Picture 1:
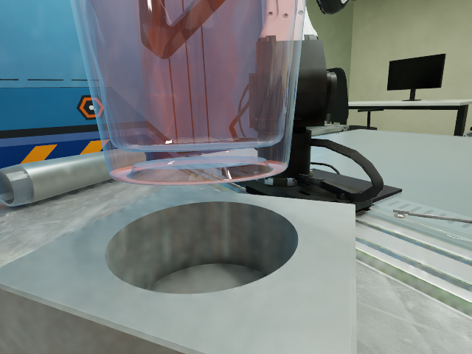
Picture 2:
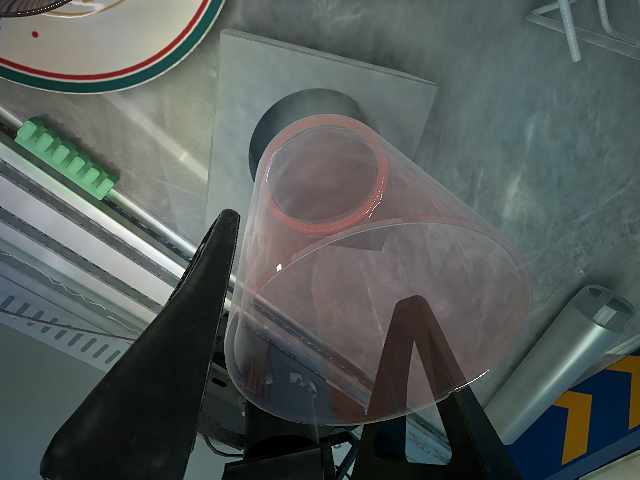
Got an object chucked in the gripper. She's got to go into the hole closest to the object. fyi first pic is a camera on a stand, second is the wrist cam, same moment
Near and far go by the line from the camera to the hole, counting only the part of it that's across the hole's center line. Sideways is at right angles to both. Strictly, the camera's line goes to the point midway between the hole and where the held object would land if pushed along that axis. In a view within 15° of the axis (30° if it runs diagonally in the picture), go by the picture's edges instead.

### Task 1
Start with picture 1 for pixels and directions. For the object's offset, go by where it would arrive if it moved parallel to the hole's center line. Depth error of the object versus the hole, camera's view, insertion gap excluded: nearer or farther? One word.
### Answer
farther
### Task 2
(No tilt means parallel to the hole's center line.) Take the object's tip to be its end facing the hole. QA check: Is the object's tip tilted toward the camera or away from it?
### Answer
The tip is tilted 6° toward the camera.
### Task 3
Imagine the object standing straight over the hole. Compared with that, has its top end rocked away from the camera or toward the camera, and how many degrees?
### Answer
Away from the camera, 6 degrees.
